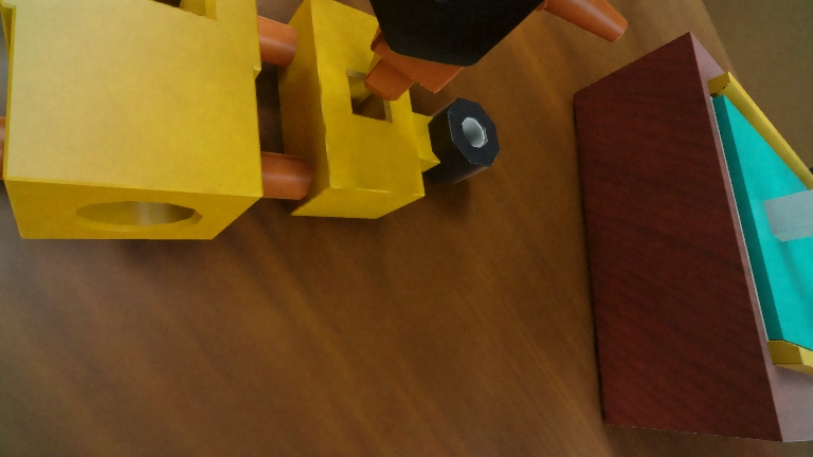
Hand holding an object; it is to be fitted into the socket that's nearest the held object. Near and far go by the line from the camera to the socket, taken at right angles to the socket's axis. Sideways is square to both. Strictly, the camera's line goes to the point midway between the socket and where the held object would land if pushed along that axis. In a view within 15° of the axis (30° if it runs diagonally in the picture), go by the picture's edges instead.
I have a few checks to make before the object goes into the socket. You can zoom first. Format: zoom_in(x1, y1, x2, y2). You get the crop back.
zoom_in(310, 50, 420, 160)
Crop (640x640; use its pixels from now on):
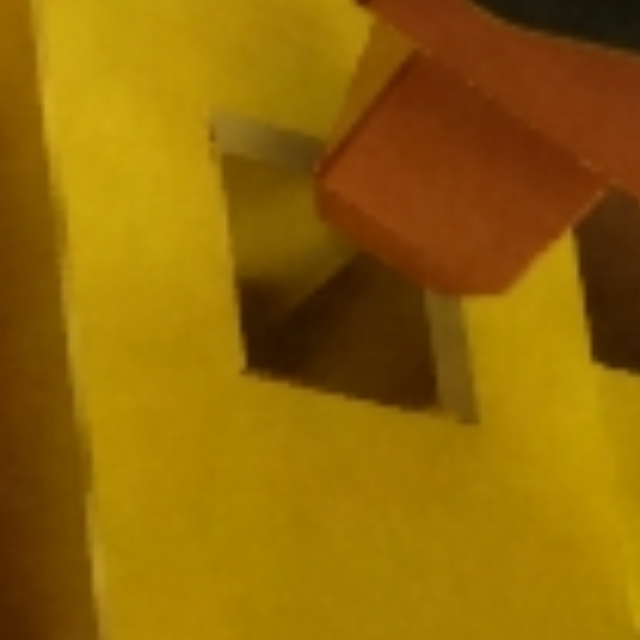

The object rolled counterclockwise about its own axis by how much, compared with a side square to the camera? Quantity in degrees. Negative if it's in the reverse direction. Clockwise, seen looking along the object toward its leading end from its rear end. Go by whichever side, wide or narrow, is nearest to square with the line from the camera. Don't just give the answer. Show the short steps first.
Across its leading end, its midline runs from (319, 156) to (473, 258)
Square to the camera, that would run from (329, 141) to (465, 273)
So it's rolled about 15° counterclockwise
=> +15

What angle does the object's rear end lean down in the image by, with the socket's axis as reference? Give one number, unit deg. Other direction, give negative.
-5

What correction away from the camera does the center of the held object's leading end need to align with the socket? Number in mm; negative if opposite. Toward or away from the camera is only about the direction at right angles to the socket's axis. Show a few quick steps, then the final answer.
Leading end at (397, 208), socket at (346, 269)
Gap along the axis ≈ 2.4 mm
Pushed straight in, it lands at (361, 240)
Its miss has a component of 31.0 px away from the camera
Scale that way ≈ 18.49 px/mm
Offset = 31.0 / 18.49 = 1.7 mm
=> -1.7

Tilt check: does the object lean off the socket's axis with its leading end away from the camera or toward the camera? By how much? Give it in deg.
Away, 2 degrees

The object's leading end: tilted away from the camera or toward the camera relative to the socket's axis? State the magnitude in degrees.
Away, 2 degrees

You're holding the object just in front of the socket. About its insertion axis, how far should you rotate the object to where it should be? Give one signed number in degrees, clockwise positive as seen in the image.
-26°
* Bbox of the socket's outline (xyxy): [220, 123, 466, 410]
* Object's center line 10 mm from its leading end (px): (538, 45)
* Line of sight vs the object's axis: 46 degrees
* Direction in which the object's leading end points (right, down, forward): [-0.53, 0.28, 0.80]
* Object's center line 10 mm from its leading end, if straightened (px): (561, 62)
